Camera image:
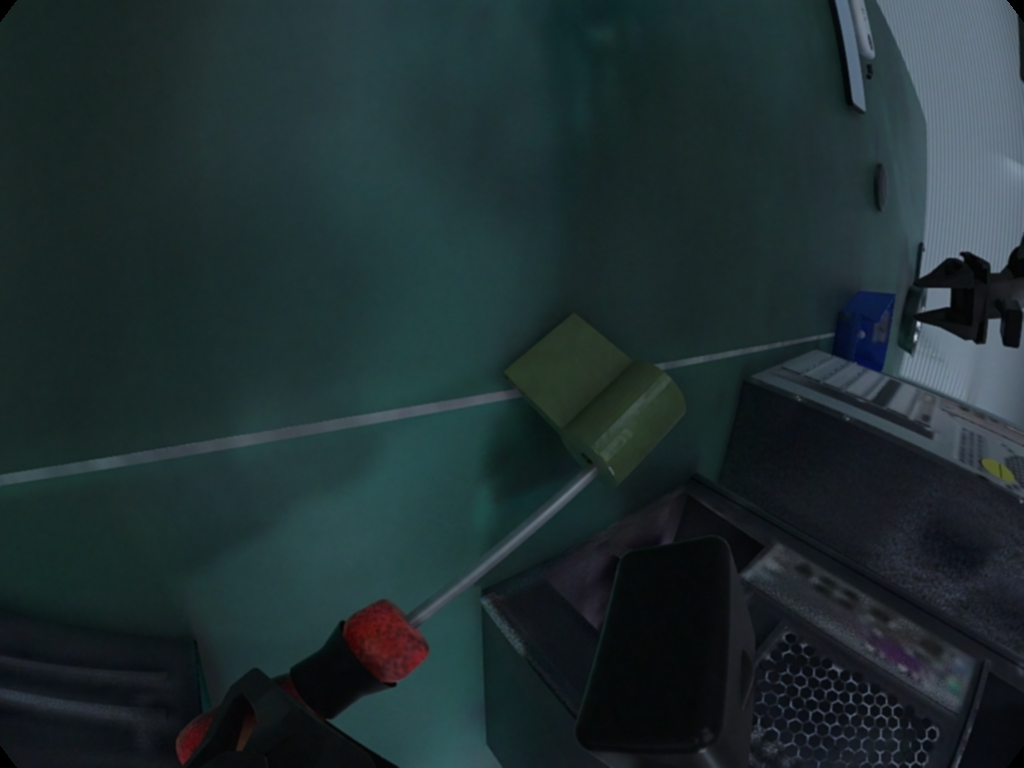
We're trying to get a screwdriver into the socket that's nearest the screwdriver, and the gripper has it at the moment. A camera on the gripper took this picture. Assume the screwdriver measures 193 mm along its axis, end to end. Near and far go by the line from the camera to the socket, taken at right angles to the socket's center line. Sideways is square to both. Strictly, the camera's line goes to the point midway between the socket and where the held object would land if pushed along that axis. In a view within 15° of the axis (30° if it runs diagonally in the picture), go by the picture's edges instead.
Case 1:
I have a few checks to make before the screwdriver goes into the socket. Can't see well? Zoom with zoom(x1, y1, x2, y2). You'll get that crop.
zoom(530, 430, 640, 540)
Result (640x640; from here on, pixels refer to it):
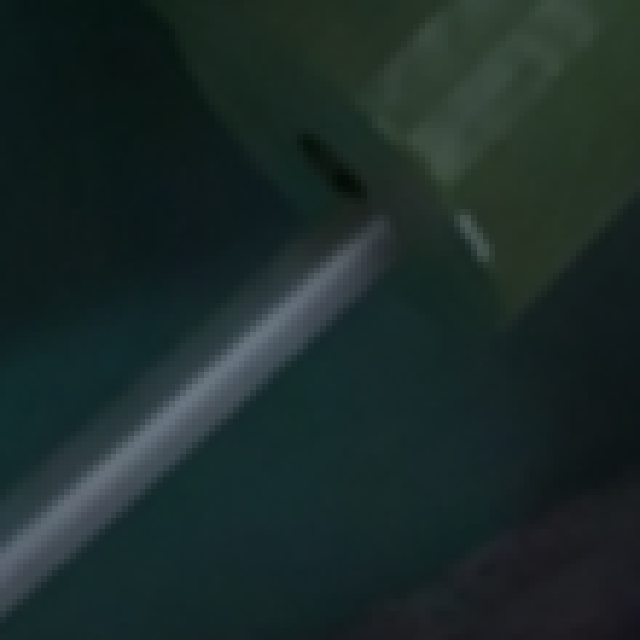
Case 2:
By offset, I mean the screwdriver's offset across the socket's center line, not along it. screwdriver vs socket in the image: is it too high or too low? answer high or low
low
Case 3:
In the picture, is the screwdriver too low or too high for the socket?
It's too low in the picture.
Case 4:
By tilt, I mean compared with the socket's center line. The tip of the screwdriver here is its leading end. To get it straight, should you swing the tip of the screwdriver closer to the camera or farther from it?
closer
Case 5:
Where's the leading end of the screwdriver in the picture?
(373,224)
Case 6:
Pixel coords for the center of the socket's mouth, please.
(332,169)
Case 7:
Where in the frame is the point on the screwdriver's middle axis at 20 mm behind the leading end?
(159,420)
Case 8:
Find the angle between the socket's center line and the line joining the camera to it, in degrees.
76
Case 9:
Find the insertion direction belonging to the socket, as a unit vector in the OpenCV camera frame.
[0.74, -0.63, 0.23]
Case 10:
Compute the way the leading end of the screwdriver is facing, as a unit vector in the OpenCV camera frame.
[0.74, -0.54, 0.40]
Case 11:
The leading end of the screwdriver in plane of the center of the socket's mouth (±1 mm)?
yes
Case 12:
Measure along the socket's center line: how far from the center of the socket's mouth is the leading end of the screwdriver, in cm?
0.10 cm
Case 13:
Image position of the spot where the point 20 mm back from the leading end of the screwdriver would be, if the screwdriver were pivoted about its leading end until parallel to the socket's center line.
(154,434)
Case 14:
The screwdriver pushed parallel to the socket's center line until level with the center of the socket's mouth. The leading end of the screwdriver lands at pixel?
(384,213)
